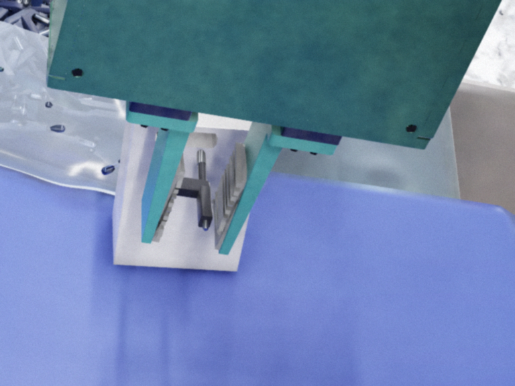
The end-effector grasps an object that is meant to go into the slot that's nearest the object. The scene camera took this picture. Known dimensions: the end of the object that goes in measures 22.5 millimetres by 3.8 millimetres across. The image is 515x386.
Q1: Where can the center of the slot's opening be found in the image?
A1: (186, 139)
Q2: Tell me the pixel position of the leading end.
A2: (180, 148)
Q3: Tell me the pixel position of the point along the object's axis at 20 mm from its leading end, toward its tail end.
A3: (181, 179)
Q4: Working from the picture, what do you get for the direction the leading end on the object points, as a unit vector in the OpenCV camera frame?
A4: [-0.07, -0.69, 0.72]
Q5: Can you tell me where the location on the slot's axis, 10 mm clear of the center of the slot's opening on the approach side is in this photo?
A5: (187, 154)
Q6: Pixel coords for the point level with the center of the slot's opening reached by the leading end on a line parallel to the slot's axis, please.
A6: (179, 143)
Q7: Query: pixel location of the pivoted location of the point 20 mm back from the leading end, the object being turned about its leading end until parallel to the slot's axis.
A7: (182, 178)
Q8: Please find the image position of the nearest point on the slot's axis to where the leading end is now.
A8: (186, 143)
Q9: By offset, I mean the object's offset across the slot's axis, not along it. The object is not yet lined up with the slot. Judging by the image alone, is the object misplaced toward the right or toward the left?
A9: Toward the left
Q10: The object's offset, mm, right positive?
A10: -3.0 mm
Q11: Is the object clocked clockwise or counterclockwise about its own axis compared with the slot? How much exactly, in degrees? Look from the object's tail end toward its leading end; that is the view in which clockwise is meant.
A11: 6° clockwise
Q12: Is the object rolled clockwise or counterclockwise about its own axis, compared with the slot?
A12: clockwise
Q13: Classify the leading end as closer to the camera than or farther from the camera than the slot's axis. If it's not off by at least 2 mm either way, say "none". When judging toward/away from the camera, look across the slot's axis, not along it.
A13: farther
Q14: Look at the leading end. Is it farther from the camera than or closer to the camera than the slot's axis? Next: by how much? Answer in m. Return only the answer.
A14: 0.0026 m farther
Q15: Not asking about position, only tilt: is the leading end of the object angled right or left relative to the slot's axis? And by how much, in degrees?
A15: 0°
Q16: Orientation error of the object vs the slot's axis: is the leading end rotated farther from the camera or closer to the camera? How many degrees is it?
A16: 0°
